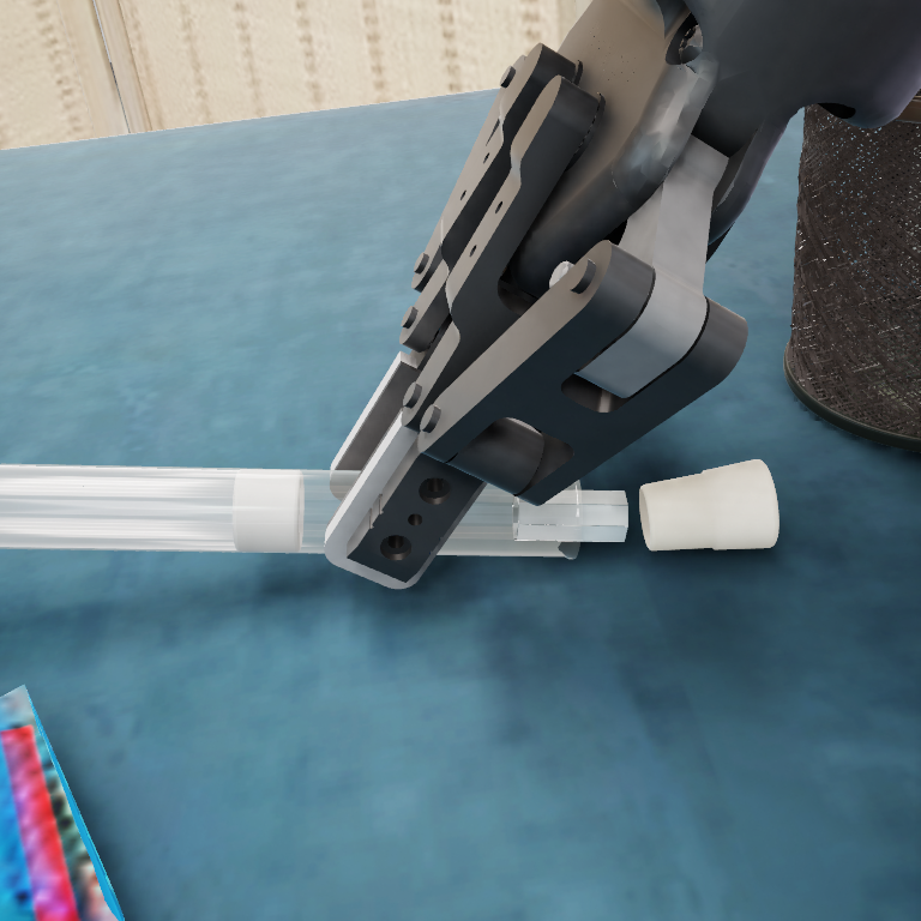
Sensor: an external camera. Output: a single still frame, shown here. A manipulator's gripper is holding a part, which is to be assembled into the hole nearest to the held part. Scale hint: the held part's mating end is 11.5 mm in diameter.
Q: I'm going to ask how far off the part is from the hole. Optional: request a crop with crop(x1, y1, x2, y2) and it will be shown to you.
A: crop(410, 370, 680, 640)
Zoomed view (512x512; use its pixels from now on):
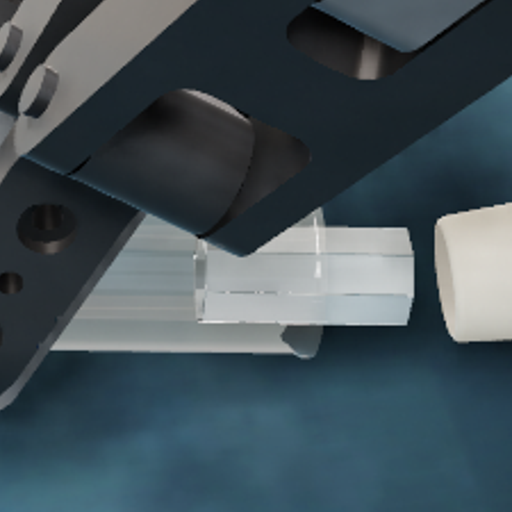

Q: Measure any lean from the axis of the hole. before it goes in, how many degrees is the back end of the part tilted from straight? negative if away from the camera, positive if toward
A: +6°

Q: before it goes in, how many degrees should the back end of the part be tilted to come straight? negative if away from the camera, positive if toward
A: -6°

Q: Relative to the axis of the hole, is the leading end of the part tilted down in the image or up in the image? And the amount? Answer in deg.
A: Down, 8 degrees

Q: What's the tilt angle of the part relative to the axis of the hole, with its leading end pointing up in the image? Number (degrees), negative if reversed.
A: -8

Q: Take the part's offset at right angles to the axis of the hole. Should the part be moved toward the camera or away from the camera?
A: toward the camera

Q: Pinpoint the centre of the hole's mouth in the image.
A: (445, 280)

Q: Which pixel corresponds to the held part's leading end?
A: (402, 277)

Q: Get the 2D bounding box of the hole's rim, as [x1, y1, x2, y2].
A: [434, 225, 456, 335]

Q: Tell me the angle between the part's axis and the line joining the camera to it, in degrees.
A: 77 degrees

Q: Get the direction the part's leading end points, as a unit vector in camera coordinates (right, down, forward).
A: [1.00, 0.02, 0.08]

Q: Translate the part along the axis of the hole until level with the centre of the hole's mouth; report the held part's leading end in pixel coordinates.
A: (435, 273)

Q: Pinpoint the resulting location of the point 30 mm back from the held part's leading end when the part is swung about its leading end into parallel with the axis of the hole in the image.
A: (153, 308)
